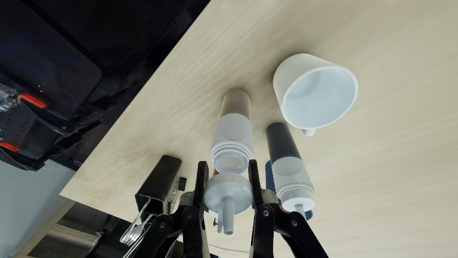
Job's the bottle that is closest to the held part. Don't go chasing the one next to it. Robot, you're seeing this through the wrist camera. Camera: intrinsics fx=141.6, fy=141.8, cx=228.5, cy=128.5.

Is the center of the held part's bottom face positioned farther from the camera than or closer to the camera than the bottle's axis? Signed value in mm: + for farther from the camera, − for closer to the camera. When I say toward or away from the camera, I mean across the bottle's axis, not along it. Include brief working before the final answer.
Leading end at x=228, y=189, bottle at x=230, y=166
Gap along the axis ≈ 26.8 mm
Pushed straight on, it lands at x=230, y=164
Its miss has a component of 2.5 px closer to the camera
Scale that way ≈ 0.63 px/mm
Offset = 2.5 / 0.63 = 4.0 mm
Answer: -4.0

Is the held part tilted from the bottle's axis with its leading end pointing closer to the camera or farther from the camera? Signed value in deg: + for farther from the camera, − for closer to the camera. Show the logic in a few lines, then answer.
Leading end at x=228, y=189
30 mm back along its center line: x=228, y=227
If it were straight, that would be at x=224, y=230
The difference has a component of 2.7 px closer to the camera
At about 0.54 px/mm, that's 2.7 / 0.54 = 5.0 mm
Its rear end leans asin(5.0 / 30) = 10° that way, so its leading end points farther from the camera
Answer: 10

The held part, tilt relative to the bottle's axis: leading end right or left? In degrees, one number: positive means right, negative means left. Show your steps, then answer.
Leading end at x=228, y=189
30 mm back along its center line: x=228, y=227
If it were straight, that would be at x=224, y=230
The difference has a component of 3.7 px right
At about 1.47 px/mm, that's 3.7 / 1.47 = 2.5 mm
Its rear end leans asin(2.5 / 30) = 5° that way, so its leading end points left
Answer: -5

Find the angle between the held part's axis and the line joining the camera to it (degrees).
51
